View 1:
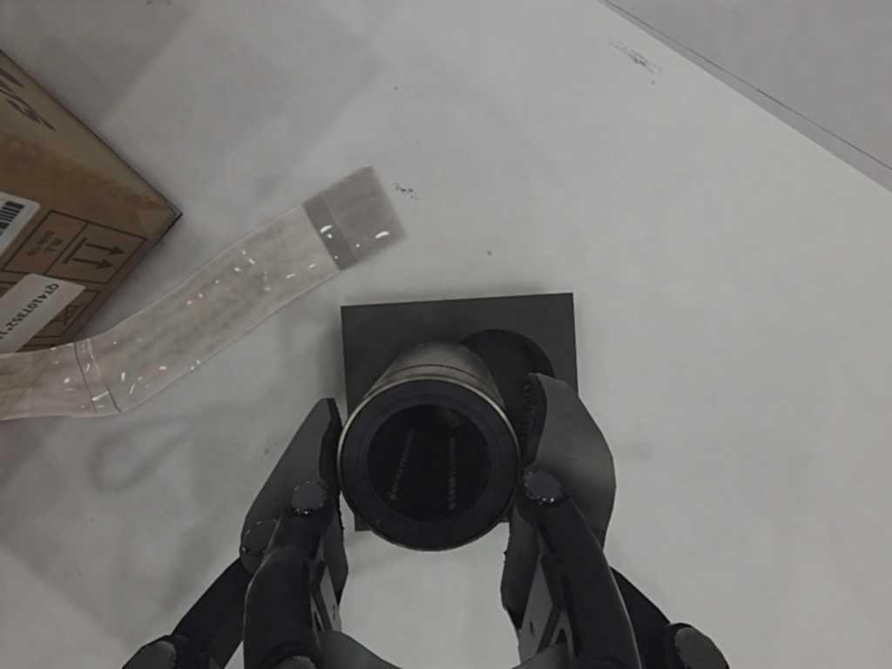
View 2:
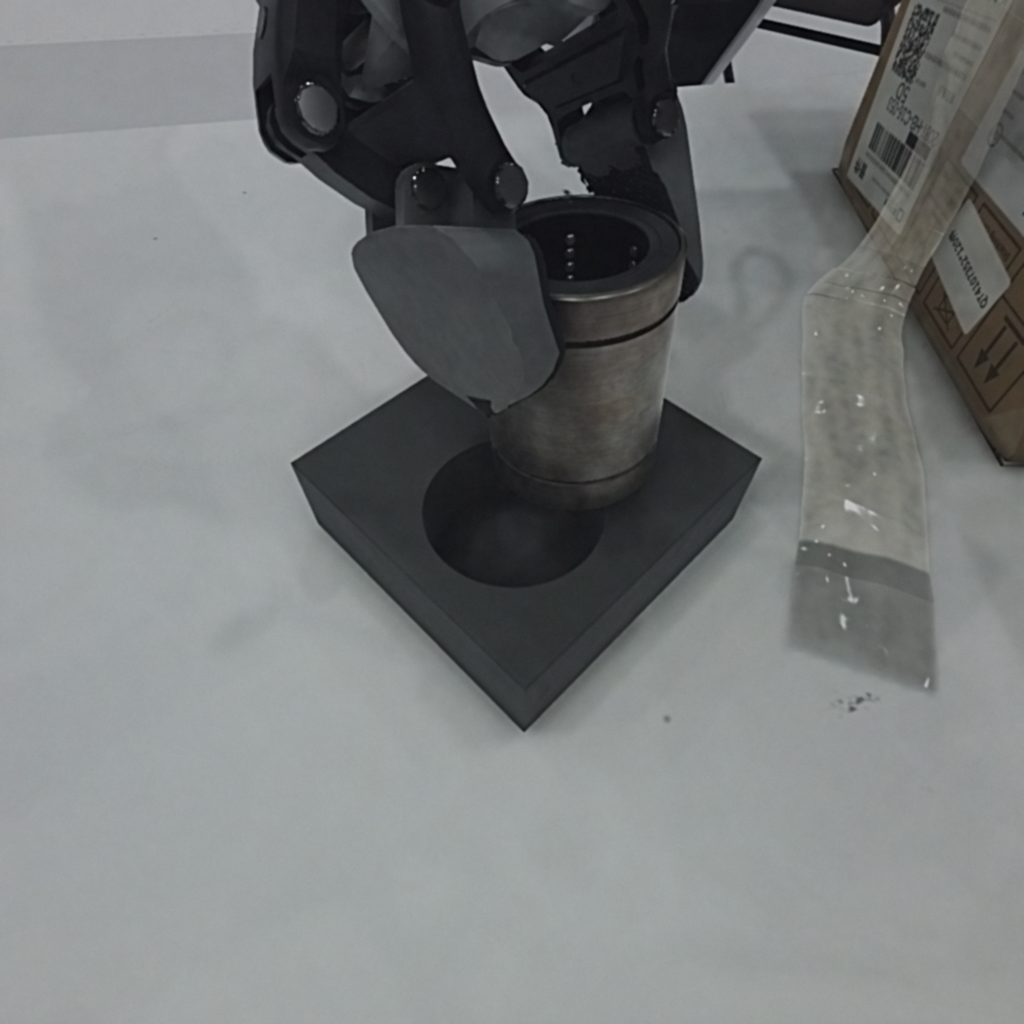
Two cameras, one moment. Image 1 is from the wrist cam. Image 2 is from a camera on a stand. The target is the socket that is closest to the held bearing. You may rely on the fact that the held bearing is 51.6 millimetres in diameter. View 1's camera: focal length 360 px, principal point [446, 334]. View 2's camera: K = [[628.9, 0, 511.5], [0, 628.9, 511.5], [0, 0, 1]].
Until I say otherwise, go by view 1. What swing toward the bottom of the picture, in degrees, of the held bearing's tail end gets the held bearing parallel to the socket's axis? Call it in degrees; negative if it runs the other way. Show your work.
Leading end at [438, 394]
50 mm back along its center line: [432, 437]
If it were straight, that would be at [436, 422]
The difference has a component of 15.2 px toward the bottom of the picture
At about 3.03 px/mm, that's 15.2 / 3.03 = 5.0 mm
Its tail end leans asin(5.0 / 50) = 6° that way, so its leading end points toward the top of the picture
Answer: -6
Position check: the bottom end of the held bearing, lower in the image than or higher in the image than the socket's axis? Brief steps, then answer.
Leading end at [438, 394], socket at [496, 388]
Gap along the axis ≈ 3.5 mm
Pushed straight in, it lands at [439, 392]
Its miss has a component of 4.5 px toward the bottom of the picture
Scale that way ≈ 2.09 px/mm
Offset = 4.5 / 2.09 = 2.2 mm
Answer: lower
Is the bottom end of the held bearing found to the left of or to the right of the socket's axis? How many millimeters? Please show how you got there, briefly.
Leading end at [438, 394], socket at [496, 388]
Gap along the axis ≈ 3.5 mm
Pushed straight in, it lands at [439, 392]
Its miss has a component of 57.3 px left
Scale that way ≈ 2.1 px/mm
Offset = 57.3 / 2.1 = 27.3 mm
Answer: left, 27.3 mm
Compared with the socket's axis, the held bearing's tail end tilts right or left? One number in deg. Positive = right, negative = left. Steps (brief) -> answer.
Leading end at [438, 394]
50 mm back along its center line: [432, 437]
If it were straight, that would be at [436, 422]
The difference has a component of 3.3 px left
At about 3.05 px/mm, that's 3.3 / 3.05 = 1.1 mm
Its tail end leans asin(1.1 / 50) = 1° that way, so its leading end points right
Answer: -1
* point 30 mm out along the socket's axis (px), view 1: [507, 401]
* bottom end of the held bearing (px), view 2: [572, 450]
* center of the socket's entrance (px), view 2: [513, 506]
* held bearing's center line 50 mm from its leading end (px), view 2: [575, 313]
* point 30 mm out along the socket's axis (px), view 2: [513, 441]
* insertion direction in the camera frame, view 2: [0.01, 0.58, 0.81]
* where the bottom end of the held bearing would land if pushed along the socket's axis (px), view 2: [571, 458]
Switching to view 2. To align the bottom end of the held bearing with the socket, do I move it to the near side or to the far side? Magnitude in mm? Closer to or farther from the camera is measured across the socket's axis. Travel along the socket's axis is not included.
near side, 20.9 mm
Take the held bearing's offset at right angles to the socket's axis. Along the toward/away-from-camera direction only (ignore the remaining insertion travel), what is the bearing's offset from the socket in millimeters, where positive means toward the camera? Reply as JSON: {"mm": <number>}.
{"mm": -20.9}
